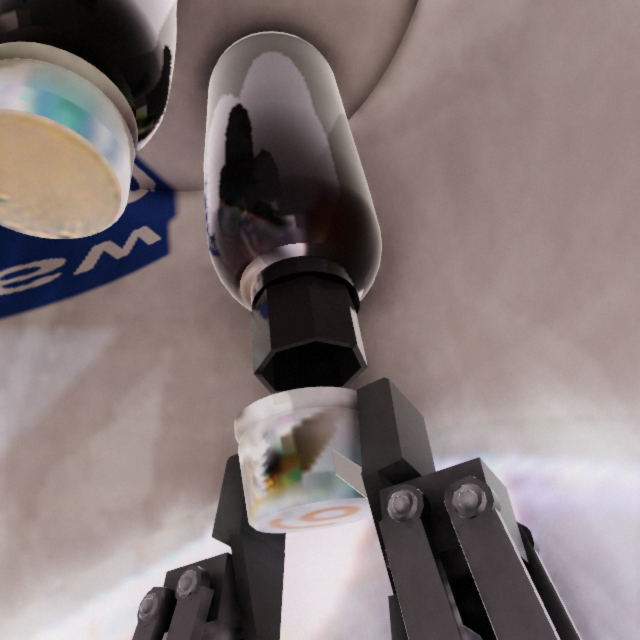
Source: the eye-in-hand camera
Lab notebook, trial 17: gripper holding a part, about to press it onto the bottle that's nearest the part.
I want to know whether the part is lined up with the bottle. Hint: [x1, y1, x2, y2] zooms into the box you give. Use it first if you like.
[90, 270, 410, 590]
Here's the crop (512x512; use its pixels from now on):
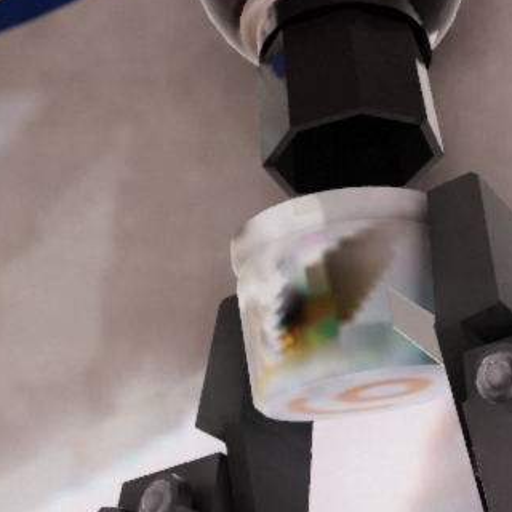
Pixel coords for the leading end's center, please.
(345, 236)
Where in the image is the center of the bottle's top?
(353, 160)
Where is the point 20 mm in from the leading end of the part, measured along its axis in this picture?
(369, 385)
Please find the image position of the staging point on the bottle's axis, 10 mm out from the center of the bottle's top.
(362, 223)
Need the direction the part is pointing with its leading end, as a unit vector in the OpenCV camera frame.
[-0.17, -0.83, 0.54]
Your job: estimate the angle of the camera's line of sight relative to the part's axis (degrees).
68 degrees
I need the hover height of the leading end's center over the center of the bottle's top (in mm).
11 mm
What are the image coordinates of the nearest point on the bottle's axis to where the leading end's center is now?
(362, 227)
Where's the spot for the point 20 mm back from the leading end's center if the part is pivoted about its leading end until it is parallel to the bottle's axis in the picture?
(363, 384)
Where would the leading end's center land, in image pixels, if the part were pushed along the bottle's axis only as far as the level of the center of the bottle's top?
(337, 170)
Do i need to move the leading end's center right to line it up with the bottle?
Yes
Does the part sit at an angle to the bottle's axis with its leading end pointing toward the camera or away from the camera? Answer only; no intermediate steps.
Toward
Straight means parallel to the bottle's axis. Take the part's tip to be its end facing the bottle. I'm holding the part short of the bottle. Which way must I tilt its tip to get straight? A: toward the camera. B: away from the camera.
B
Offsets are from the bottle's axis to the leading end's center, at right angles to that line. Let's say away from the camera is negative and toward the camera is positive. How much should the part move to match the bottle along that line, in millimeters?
+2 mm
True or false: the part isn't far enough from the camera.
False
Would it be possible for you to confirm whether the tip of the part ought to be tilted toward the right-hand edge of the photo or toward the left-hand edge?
It ought to be tilted toward the right-hand edge.
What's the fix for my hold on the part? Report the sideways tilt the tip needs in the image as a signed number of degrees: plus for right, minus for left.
2°
